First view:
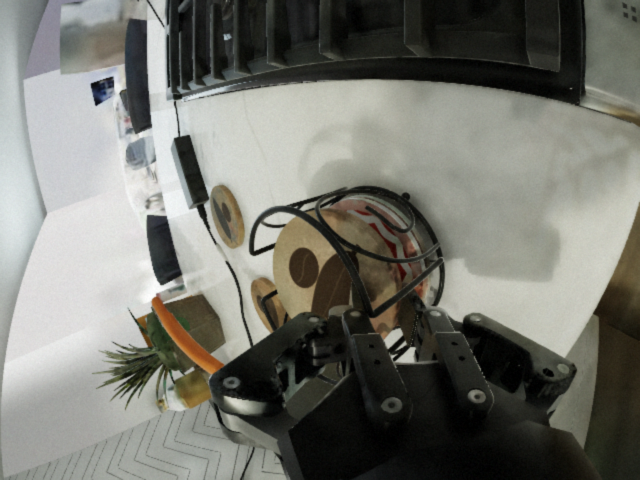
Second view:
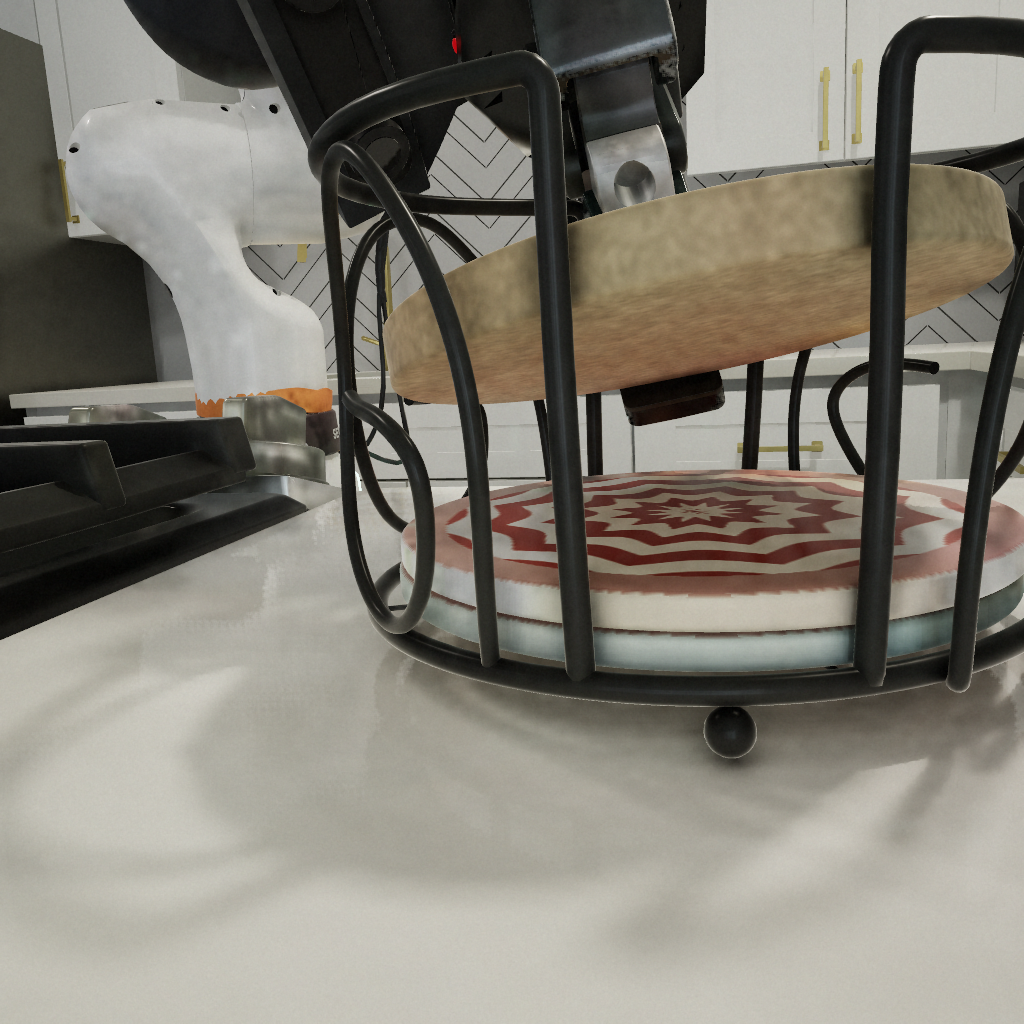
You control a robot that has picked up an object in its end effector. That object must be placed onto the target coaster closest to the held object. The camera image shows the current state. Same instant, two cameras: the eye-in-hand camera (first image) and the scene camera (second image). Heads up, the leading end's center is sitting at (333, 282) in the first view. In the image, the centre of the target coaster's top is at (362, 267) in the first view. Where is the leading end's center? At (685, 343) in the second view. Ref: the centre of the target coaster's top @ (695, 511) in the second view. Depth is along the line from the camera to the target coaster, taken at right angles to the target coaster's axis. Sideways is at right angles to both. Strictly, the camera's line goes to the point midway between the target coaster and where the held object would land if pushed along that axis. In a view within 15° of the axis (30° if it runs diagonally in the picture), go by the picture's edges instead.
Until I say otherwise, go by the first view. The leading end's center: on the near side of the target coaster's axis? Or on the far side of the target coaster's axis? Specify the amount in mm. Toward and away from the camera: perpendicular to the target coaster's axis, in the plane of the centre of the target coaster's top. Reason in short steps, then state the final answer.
The first view: leading end at (333, 282), target coaster at (362, 267)
The second view: leading end at (685, 343), target coaster at (695, 511)
Let g be the gap along the axis, d the offset away from the first view's camera, and s the offset downward in the first view
s ≈ -1.0 mm
In the first view it looks 21.0 mm out along the axis: 0.74 g + 0.67 d = 21.0
In the second view it looks 28.1 mm out along the axis: 0.98 g - 0.14 d + 0.13 s = 28.1
Solving: g = 28.7 mm, d = -0.4 mm
So: Near side, 0.4 mm

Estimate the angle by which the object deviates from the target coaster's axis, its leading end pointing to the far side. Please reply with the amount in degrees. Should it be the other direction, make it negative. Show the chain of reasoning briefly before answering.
Leading end at (333, 282)
10 mm back along its center line: (324, 287)
If it were straight, that would be at (323, 288)
The difference has a component of 1.9 px to the near side
At about 0.86 px/mm, that's 1.9 / 0.86 = 2.2 mm
Its rear end leans asin(2.2 / 10) = 13° that way, so its leading end points to the far side
So: 13
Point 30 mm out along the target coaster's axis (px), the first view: (332, 284)
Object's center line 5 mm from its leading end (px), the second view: (680, 314)
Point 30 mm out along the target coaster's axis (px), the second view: (692, 335)
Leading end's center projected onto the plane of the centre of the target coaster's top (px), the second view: (688, 511)
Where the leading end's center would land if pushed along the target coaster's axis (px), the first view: (361, 266)
